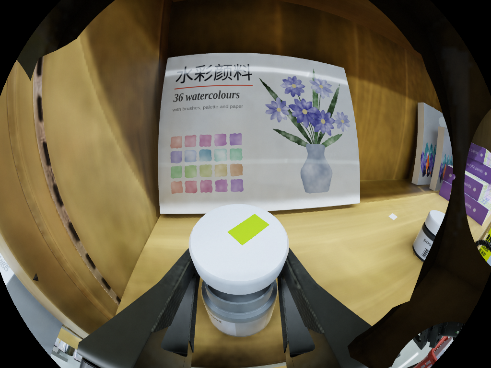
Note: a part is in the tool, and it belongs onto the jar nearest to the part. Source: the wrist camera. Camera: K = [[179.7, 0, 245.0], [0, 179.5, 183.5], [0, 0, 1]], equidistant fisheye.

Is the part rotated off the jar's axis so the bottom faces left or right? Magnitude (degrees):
1.0° left

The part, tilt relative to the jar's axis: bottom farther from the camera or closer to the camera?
Farther

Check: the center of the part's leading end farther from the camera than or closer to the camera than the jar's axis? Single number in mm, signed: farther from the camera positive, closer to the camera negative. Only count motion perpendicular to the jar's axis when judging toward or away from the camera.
0.7
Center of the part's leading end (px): [238, 252]
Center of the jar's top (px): [238, 273]
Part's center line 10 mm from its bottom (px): [238, 241]
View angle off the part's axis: 31.9°
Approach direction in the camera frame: [-0.01, 0.91, 0.40]
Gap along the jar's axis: 17.0 mm
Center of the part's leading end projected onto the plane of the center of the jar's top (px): [239, 272]
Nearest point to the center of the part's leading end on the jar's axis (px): [238, 253]
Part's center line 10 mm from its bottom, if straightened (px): [238, 238]
